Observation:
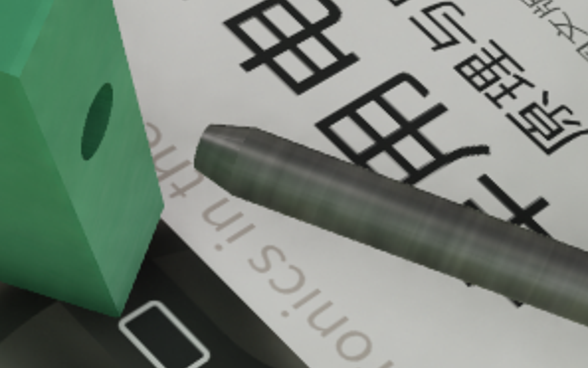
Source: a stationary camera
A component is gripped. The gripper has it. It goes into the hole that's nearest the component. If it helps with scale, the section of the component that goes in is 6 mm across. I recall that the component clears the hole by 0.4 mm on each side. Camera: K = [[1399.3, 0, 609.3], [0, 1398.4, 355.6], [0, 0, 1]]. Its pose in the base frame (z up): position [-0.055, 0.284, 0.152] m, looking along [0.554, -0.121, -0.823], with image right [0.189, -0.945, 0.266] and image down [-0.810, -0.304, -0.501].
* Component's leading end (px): [203, 146]
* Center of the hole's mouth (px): [97, 121]
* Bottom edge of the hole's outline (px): [85, 160]
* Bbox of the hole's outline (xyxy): [81, 82, 112, 160]
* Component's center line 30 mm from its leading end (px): [543, 272]
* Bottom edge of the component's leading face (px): [193, 174]
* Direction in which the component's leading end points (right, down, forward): [-0.94, -0.35, -0.07]
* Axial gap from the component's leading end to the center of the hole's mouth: 9 mm
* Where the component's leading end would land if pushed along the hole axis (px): [95, 110]
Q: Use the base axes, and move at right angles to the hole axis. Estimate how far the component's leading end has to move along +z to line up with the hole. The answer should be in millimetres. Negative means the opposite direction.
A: -2
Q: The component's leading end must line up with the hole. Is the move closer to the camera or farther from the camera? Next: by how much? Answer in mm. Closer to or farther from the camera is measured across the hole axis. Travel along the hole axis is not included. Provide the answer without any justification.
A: Farther, 2 mm
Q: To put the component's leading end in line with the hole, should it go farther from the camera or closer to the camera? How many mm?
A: Farther, 2 mm
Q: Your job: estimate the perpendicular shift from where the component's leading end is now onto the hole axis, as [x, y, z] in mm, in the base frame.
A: [0.3, 0.0, -1.7]
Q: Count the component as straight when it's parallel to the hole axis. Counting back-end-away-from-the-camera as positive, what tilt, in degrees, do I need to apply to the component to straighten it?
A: 3.0 degrees
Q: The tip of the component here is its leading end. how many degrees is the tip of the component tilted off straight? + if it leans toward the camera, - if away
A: -3.0°
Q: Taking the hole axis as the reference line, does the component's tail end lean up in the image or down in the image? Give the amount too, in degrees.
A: Down, 2.3°
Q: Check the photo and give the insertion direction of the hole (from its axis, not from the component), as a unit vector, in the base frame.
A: [0.00, 1.00, 0.00]
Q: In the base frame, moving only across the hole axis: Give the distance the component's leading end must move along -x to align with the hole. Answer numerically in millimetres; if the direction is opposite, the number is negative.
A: 0
